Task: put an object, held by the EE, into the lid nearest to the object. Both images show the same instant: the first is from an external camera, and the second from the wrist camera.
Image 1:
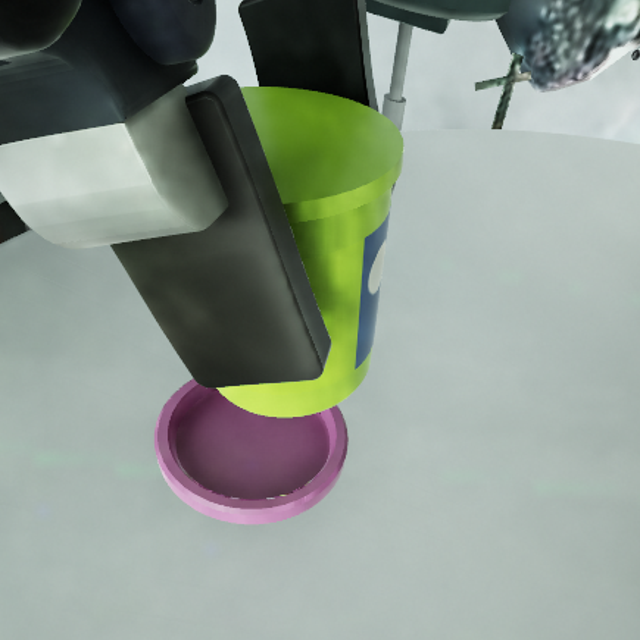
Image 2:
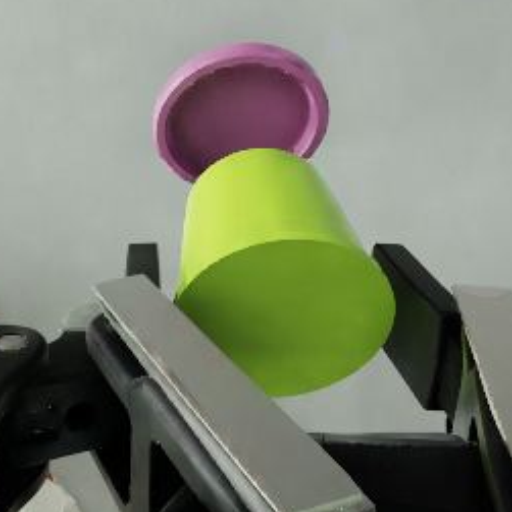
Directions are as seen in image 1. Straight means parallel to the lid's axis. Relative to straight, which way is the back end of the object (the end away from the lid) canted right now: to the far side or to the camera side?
Far side

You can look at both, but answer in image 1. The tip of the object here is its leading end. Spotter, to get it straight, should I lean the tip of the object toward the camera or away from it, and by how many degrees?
Away from the camera, 3°

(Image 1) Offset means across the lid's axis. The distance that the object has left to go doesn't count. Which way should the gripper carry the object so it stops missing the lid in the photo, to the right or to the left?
It should carry it to the left.

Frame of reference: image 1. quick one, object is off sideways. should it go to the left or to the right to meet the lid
to the left

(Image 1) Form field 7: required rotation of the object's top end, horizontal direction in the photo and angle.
Right, 6°

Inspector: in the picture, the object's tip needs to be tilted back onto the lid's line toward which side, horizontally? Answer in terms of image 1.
Left

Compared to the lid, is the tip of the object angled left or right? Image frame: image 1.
Right.
